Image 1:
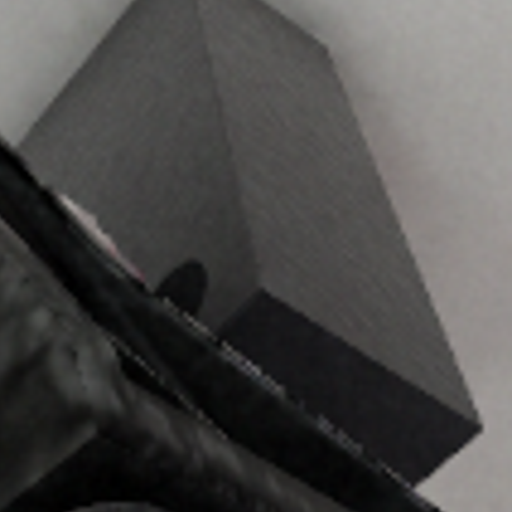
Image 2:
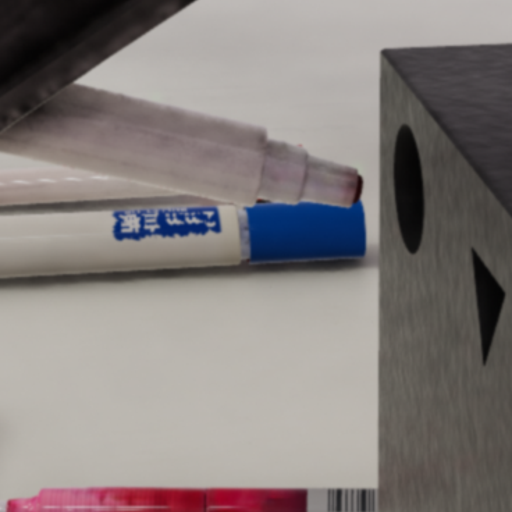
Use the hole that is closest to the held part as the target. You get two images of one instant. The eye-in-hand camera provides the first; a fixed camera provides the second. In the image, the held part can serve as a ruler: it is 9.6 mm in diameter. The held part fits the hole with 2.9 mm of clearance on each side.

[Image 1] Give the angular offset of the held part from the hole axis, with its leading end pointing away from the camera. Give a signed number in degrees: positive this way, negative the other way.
16

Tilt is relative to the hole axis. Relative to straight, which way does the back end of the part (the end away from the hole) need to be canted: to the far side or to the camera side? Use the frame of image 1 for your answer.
Far side

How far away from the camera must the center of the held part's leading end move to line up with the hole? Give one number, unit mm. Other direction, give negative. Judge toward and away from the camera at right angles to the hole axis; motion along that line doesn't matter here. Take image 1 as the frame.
0.4
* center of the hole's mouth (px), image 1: (169, 311)
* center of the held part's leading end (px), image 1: (137, 288)
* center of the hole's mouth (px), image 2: (408, 189)
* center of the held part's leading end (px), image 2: (361, 190)
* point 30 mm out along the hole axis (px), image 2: (162, 204)
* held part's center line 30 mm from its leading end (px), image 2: (113, 135)
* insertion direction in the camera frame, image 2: [0.96, -0.12, 0.25]
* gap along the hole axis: 5.8 mm
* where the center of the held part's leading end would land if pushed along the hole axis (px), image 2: (407, 187)
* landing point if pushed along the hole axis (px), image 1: (171, 309)
